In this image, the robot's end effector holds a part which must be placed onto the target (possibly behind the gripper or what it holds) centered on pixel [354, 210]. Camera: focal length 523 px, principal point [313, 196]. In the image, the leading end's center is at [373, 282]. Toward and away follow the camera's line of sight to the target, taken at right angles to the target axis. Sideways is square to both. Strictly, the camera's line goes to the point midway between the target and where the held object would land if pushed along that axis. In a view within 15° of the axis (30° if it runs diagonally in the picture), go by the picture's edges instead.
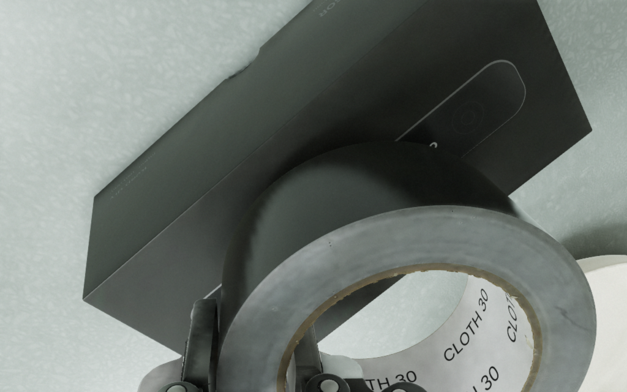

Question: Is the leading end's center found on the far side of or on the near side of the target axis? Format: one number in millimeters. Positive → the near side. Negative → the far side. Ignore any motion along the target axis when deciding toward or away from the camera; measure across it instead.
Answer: -14.8
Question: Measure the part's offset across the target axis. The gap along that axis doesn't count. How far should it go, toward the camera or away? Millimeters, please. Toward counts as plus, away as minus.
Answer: +14.8 mm
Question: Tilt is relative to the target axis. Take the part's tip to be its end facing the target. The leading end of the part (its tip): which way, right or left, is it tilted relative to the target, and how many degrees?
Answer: Right, 5°
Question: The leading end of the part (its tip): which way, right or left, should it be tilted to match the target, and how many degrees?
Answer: Left, 5°
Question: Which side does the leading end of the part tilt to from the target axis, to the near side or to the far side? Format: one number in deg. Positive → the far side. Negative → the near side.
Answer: 10
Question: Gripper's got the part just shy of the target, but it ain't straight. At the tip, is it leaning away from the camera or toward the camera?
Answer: Away
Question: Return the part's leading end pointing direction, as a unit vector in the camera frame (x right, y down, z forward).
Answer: [-0.13, -0.43, 0.90]
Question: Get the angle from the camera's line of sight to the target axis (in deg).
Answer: 40
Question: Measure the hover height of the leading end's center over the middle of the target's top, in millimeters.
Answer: 25.9
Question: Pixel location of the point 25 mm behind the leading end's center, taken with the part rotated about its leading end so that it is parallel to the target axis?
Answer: [400, 329]
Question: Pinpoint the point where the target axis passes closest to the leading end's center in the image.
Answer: [377, 247]
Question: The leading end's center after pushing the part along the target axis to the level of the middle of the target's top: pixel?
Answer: [351, 242]
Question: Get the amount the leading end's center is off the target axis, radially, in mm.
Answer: 16.9
